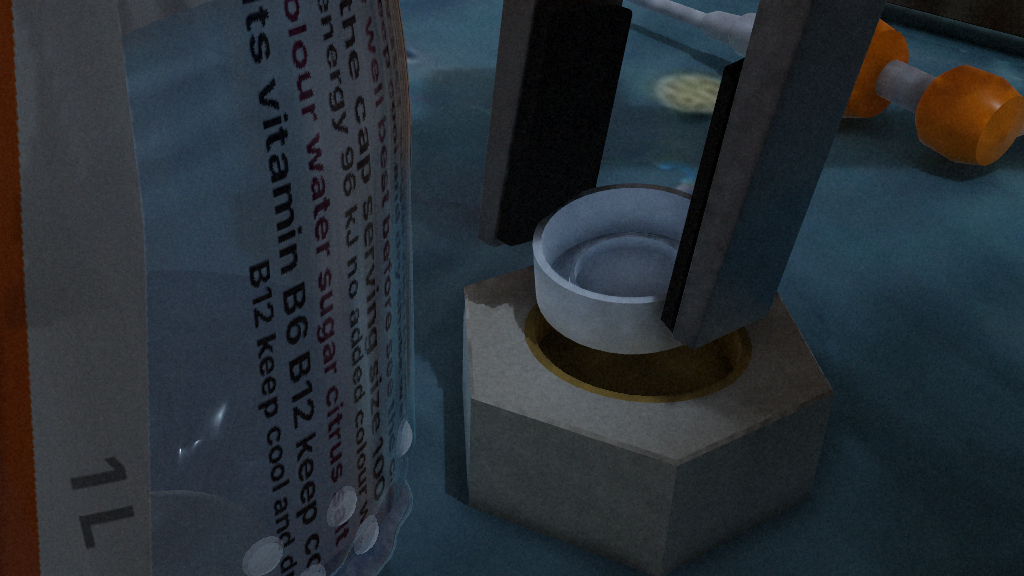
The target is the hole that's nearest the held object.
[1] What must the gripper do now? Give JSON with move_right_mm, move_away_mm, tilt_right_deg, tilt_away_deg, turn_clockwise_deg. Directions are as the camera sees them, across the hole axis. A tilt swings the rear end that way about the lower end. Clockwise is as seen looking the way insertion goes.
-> {"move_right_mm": 1.9, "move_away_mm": -5.2, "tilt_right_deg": 5, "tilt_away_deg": 10, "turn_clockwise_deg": 0}
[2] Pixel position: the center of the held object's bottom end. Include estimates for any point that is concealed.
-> (631, 292)
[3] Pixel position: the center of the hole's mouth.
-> (637, 334)
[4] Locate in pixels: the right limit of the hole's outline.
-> (741, 346)
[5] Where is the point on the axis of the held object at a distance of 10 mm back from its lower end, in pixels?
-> (631, 248)
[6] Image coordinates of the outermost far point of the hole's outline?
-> (642, 282)
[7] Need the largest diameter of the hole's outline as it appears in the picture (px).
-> 208 px
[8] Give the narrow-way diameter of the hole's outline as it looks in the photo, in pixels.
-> 112 px
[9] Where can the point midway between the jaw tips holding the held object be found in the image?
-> (620, 270)
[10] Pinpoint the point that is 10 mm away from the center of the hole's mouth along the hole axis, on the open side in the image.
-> (643, 285)
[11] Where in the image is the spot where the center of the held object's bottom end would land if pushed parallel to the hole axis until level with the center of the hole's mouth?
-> (628, 317)
